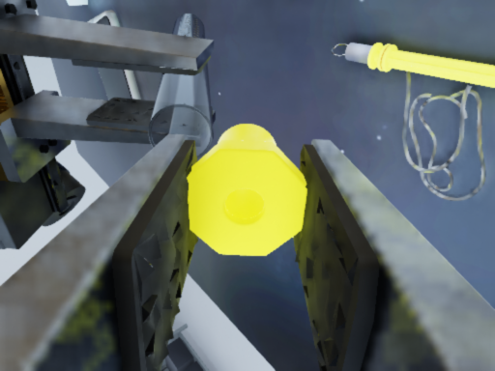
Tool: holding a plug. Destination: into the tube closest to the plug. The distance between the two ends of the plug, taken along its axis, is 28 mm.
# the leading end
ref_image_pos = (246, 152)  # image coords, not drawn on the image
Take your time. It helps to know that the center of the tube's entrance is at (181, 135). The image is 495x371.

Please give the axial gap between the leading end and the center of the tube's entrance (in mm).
14.6 mm
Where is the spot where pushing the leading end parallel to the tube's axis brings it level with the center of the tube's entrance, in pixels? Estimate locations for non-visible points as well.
(240, 128)
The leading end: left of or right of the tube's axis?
right
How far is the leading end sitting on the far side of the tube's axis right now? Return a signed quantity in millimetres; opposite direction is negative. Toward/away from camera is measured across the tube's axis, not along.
-1.2
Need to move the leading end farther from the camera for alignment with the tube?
yes
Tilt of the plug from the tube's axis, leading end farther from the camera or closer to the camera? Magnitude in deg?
farther, 9 degrees
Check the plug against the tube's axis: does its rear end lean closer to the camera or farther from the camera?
closer
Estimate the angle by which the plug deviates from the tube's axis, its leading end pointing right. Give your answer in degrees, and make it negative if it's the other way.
7
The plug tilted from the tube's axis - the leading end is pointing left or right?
right
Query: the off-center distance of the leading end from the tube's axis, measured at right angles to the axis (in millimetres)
17.6 mm
